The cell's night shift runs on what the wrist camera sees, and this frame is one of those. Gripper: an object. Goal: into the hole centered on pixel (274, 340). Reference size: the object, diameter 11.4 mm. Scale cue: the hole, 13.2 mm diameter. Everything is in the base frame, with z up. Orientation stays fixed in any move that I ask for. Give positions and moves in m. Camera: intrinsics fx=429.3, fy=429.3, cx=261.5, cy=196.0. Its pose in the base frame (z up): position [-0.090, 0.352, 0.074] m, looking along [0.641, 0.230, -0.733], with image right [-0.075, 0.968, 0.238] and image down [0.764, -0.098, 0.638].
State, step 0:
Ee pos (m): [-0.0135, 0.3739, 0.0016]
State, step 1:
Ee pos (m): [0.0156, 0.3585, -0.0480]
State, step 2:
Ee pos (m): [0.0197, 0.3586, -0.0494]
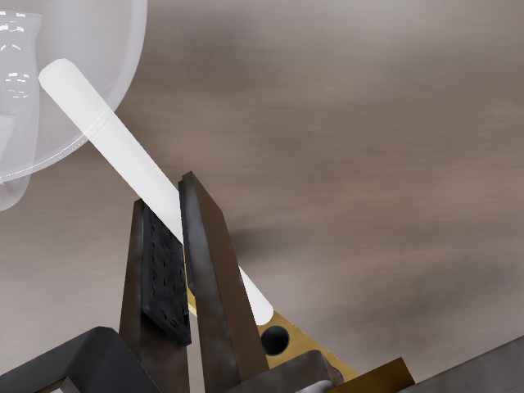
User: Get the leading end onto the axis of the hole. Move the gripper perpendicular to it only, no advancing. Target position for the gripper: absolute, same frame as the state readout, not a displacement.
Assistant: [0.0194, 0.3593, -0.0384]
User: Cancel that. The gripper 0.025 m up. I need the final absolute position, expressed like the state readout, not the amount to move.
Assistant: [0.0197, 0.3586, -0.0244]
